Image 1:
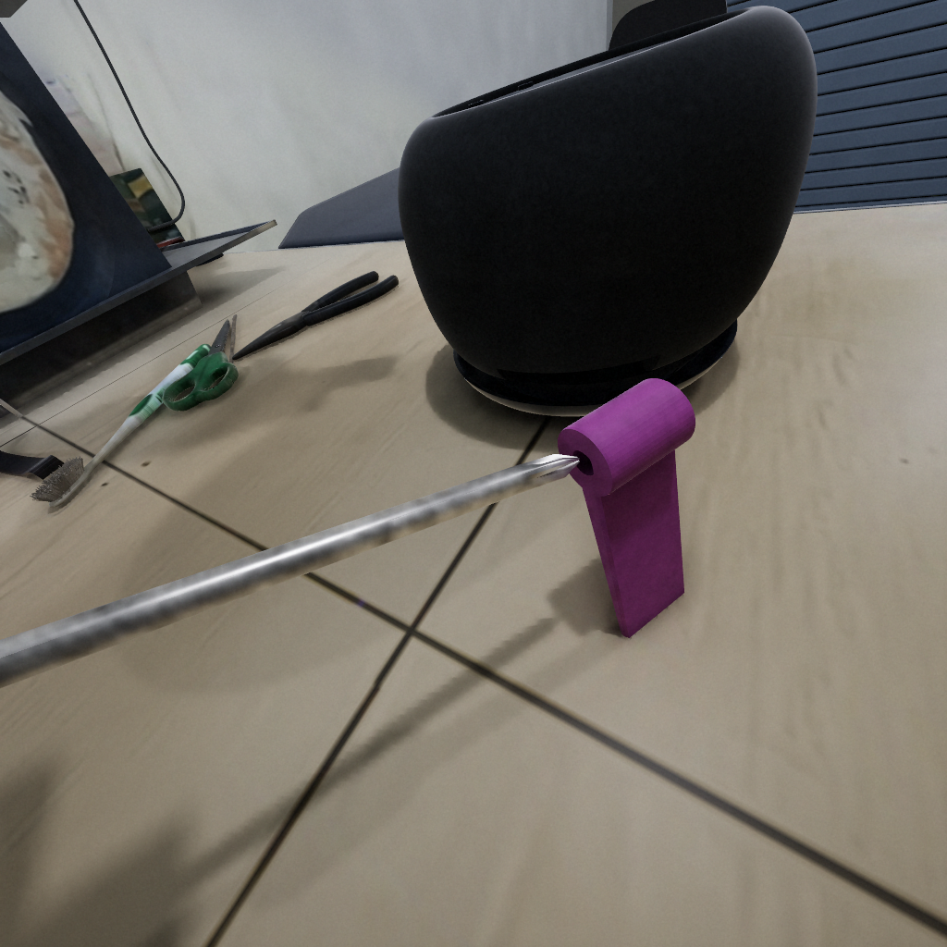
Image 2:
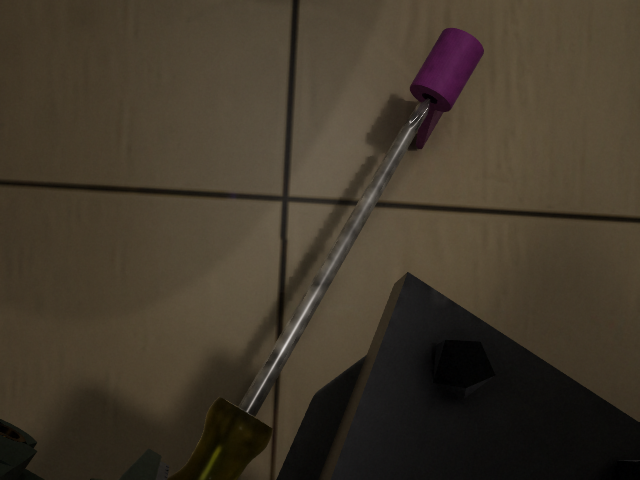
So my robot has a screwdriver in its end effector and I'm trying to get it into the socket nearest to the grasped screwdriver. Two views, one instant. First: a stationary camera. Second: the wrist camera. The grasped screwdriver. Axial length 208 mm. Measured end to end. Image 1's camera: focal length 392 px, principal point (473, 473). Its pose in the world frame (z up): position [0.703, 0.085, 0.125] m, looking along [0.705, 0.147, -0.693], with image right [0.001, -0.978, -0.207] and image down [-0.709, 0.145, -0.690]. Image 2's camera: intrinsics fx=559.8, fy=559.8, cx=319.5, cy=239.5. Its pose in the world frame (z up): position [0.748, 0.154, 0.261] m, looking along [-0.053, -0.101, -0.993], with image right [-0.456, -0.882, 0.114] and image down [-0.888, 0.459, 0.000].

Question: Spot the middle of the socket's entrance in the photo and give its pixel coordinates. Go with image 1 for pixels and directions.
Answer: (583, 463)
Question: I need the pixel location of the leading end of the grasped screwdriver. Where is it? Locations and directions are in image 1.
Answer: (577, 459)
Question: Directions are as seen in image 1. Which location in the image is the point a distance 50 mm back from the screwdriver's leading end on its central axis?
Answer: (345, 541)
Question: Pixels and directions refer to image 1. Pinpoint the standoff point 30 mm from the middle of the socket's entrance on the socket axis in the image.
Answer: (468, 537)
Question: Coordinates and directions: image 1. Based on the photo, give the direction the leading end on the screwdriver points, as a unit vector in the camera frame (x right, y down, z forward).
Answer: [0.87, -0.29, 0.39]
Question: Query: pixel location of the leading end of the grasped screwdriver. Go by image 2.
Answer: (428, 99)
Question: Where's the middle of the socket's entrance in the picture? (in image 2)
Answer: (430, 98)
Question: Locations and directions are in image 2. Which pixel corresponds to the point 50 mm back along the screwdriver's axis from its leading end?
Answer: (364, 208)
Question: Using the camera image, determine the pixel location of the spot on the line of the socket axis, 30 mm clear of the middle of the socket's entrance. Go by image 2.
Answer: (389, 168)
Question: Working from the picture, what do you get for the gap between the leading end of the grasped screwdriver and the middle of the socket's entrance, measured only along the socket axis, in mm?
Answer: 1.1 mm
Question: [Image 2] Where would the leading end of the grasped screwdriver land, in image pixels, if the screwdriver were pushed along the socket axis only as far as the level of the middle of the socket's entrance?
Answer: (430, 96)
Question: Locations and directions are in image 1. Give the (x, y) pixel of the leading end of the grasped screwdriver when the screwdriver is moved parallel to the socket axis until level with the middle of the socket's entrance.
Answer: (581, 457)
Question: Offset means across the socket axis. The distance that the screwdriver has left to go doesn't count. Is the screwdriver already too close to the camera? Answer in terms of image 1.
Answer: Yes
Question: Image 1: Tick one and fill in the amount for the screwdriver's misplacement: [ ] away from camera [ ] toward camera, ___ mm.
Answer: Toward camera, 1.0 mm
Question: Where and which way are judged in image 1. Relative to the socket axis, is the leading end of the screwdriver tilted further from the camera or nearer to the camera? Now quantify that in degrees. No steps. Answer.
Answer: further, 11°
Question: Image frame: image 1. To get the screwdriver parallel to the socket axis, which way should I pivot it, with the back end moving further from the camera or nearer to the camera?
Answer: further
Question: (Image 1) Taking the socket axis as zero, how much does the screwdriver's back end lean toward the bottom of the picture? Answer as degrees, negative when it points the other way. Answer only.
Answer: -10
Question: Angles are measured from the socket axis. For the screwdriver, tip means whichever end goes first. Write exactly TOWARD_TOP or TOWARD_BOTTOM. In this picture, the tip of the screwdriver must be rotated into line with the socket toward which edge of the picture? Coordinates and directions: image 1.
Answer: TOWARD_TOP
